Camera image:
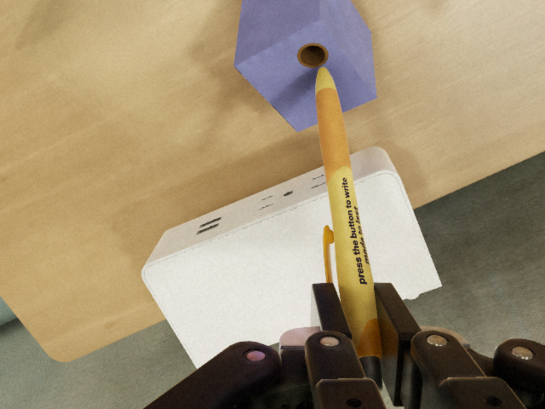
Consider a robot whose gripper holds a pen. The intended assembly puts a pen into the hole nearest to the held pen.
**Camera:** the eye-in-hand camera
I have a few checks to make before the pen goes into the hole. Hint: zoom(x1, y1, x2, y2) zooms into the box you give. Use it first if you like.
zoom(260, 30, 390, 160)
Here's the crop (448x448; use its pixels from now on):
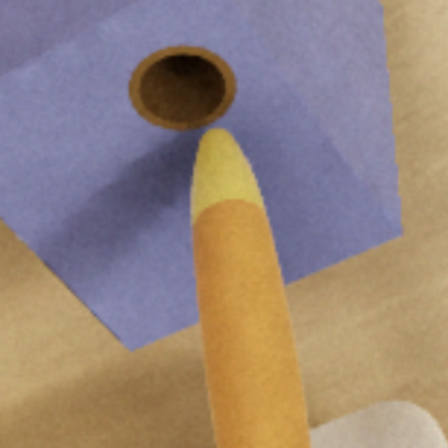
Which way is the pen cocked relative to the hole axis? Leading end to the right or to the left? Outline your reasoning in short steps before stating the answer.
Leading end at [216, 139]
30 mm back along its center line: [242, 308]
If it were straight, that would be at [218, 312]
The difference has a component of 23.6 px to the right
At about 8.43 px/mm, that's 23.6 / 8.43 = 2.8 mm
Its back end leans asin(2.8 / 30) = 5° that way, so its leading end points to the left
So: Left
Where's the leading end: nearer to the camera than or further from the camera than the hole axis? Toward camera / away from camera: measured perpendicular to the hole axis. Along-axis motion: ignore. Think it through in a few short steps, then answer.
Leading end at [216, 139], hole at [182, 89]
Gap along the axis ≈ 3.1 mm
Pushed straight in, it lands at [216, 122]
Its miss has a component of 34.6 px further from the camera
Scale that way ≈ 6.1 px/mm
Offset = 34.6 / 6.1 = 5.7 mm
So: Further
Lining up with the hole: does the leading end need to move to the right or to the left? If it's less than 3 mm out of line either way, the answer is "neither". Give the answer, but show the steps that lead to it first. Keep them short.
Leading end at [216, 139], hole at [182, 89]
Gap along the axis ≈ 3.1 mm
Pushed straight in, it lands at [216, 122]
Its miss has a component of 33.6 px to the right
Scale that way ≈ 7.81 px/mm
Offset = 33.6 / 7.81 = 4.3 mm
So: Left
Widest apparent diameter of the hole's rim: 87 px
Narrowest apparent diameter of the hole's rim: 68 px
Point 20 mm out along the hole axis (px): [181, 200]
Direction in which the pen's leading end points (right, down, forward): [-0.05, -0.82, 0.57]
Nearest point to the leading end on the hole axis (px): [182, 105]
